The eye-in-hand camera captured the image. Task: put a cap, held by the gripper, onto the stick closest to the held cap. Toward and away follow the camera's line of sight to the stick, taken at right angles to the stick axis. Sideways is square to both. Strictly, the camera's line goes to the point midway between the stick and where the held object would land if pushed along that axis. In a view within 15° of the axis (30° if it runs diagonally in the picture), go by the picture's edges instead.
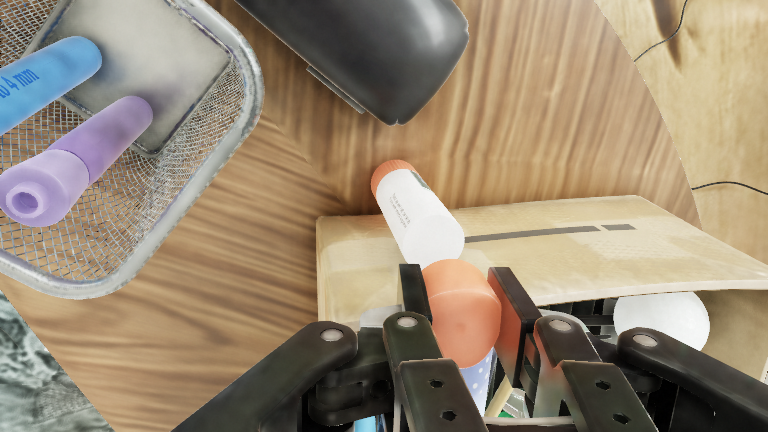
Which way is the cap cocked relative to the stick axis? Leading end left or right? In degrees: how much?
4° right
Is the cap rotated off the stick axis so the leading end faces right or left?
Right
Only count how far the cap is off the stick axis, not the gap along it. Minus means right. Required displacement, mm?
-5.0 mm
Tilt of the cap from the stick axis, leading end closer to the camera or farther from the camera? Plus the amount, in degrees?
13° farther
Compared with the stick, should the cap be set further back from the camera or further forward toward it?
Further forward
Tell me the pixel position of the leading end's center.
(449, 296)
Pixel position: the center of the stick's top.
(433, 244)
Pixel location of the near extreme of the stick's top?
(418, 219)
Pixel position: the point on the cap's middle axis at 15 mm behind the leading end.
(455, 314)
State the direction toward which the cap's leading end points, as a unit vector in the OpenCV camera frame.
[-0.01, -0.23, 0.97]
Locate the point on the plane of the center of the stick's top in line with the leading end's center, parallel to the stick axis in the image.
(425, 253)
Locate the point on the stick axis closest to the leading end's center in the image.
(460, 286)
